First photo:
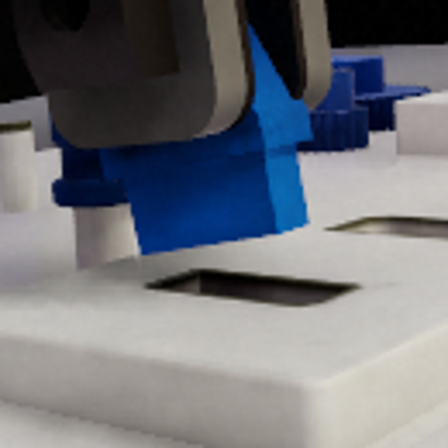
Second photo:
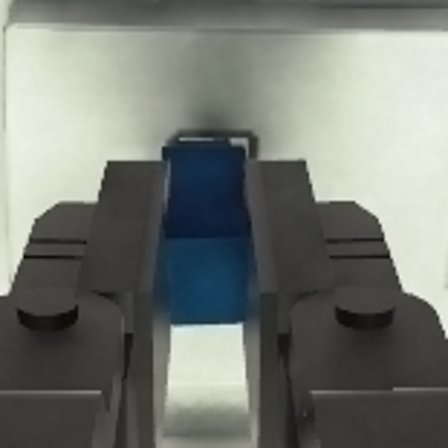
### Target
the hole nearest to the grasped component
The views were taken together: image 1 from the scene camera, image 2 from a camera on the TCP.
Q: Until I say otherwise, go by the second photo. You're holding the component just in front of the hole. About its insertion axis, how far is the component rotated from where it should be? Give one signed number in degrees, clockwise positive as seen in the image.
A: -6°
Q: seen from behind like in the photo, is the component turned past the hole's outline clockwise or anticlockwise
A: anticlockwise
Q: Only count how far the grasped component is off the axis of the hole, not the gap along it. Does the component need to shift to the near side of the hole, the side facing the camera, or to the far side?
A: far
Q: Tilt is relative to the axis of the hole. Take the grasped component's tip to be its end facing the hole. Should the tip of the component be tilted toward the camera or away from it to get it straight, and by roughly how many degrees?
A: Toward the camera, 10°
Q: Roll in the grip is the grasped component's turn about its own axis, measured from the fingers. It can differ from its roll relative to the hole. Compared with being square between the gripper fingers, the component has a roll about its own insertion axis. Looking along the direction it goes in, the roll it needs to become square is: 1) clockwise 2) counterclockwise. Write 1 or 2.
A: 1
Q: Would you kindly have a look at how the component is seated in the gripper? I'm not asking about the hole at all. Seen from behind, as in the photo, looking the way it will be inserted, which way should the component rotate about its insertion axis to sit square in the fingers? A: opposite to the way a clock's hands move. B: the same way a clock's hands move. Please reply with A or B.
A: B
